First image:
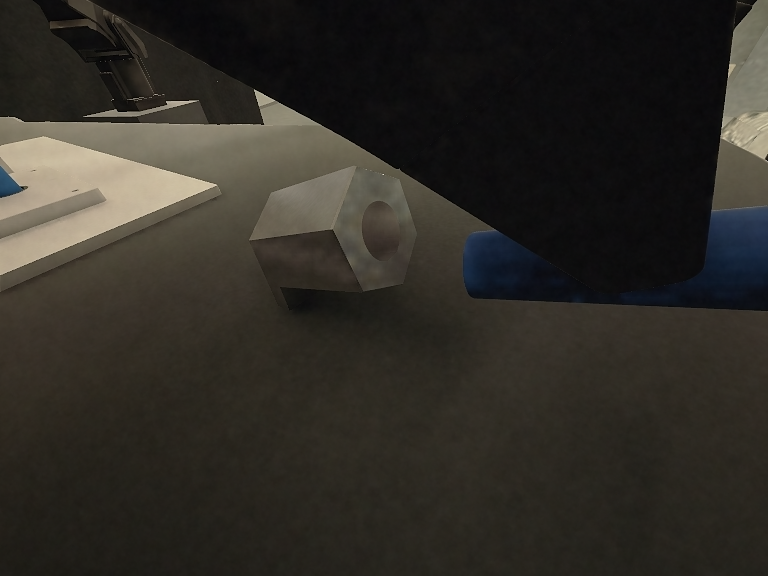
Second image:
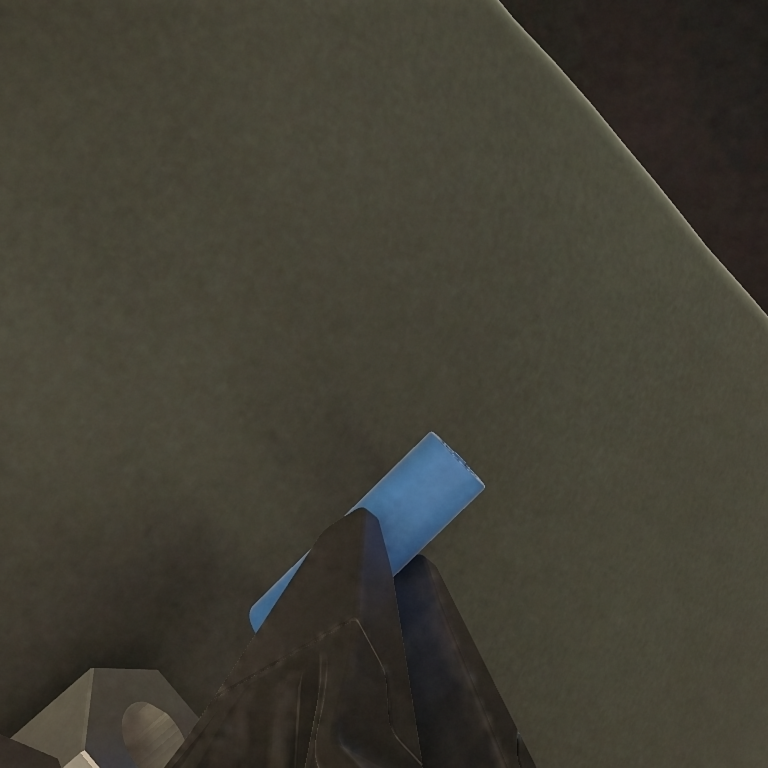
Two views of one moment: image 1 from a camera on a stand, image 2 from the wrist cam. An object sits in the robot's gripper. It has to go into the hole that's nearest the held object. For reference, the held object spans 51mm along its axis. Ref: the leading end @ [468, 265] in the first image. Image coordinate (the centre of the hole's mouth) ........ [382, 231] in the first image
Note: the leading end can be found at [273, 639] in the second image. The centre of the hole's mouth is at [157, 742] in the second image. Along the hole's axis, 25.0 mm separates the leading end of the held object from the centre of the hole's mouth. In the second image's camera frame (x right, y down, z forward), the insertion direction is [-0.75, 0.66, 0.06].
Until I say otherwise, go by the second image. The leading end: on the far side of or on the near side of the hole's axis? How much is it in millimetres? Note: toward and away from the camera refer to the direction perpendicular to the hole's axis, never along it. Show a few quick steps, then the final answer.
The second image: leading end at [273, 639], hole at [157, 742]
The first image: leading end at [468, 265], hole at [382, 231]
Let g be the gap along the axis, d the offset away from the second image's camera, and s the offset downward in the second image
s ≈ -0.5 mm
In the second image it looks 26.2 mm out along the axis: 0.84 g + 0.54 d = 26.2
In the first image it looks 9.5 mm across the axis (down is positive): 0.97 d - 0.24 s = 9.5
Solving: g = 25.0 mm, d = 9.7 mm
=> 9.7 mm to the far side

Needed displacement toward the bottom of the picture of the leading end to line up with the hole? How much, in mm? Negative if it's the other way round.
0.5

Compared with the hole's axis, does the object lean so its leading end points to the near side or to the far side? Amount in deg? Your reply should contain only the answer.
1° to the far side

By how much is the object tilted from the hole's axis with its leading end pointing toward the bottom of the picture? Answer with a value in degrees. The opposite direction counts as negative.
4
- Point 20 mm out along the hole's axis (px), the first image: [449, 224]
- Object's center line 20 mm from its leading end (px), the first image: [578, 263]
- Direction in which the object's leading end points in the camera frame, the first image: [-0.82, -0.03, 0.58]
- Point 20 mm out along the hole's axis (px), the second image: [238, 673]
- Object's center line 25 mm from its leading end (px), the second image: [364, 550]
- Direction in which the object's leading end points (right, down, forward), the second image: [-0.71, 0.70, 0.06]
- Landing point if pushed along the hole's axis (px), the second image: [178, 720]
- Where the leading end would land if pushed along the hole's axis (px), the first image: [382, 266]
